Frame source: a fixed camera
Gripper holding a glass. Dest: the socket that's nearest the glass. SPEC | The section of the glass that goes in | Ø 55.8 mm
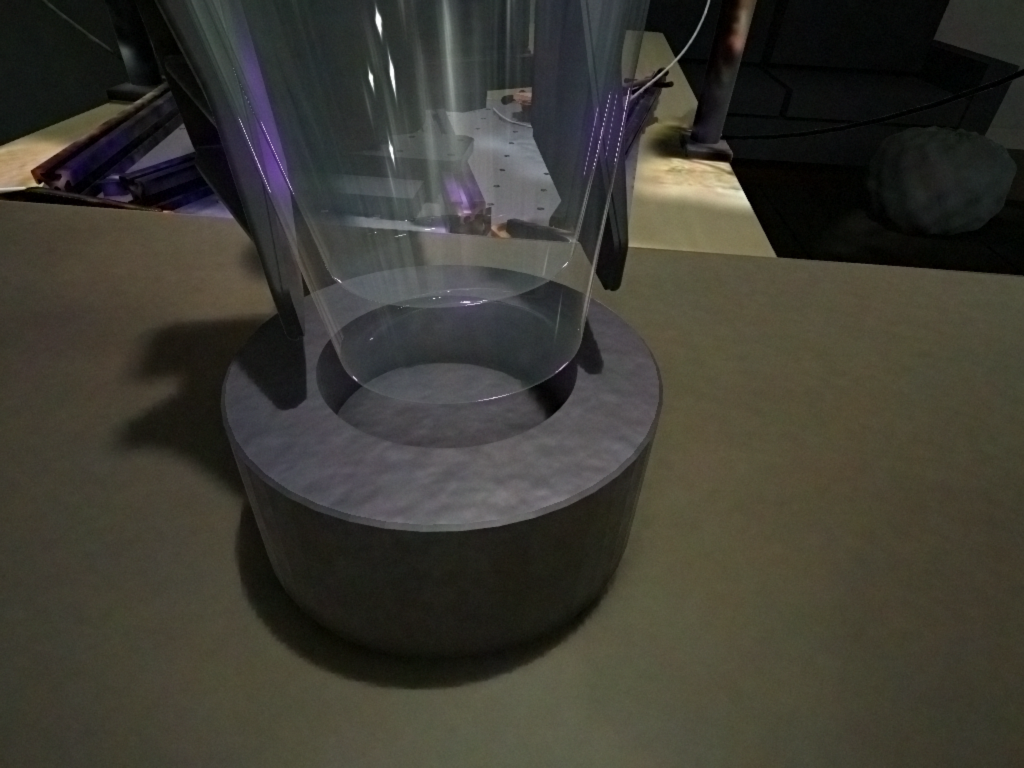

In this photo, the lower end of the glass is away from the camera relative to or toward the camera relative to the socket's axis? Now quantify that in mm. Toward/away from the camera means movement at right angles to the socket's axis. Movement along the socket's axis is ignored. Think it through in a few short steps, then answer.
Leading end at [462, 341], socket at [449, 358]
Gap along the axis ≈ 7.1 mm
Pushed straight in, it lands at [462, 369]
Its miss has a component of 10.6 px toward the camera
Scale that way ≈ 2.67 px/mm
Offset = 10.6 / 2.67 = 4.0 mm
So: toward, 4.0 mm
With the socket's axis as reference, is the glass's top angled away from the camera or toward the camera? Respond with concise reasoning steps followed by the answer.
If it were straight, the glass would be seen about 56° from end-on
It's seen about 63° from end-on
Its top leans 63 - 56 = 7° away from the camera, so its leading end points toward the camera
So: away
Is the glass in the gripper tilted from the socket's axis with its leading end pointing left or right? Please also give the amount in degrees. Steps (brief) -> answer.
Leading end at [462, 341]
50 mm back along its center line: [434, 73]
If it were straight, that would be at [459, 77]
The difference has a component of 24.8 px left
At about 6.22 px/mm, that's 24.8 / 6.22 = 4.0 mm
Its top leans asin(4.0 / 50) = 5° that way, so its leading end points right
So: right, 5 degrees
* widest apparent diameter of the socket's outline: 261 px
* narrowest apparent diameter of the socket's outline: 152 px
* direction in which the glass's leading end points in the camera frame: [0.05, 0.85, 0.52]
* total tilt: 8 degrees
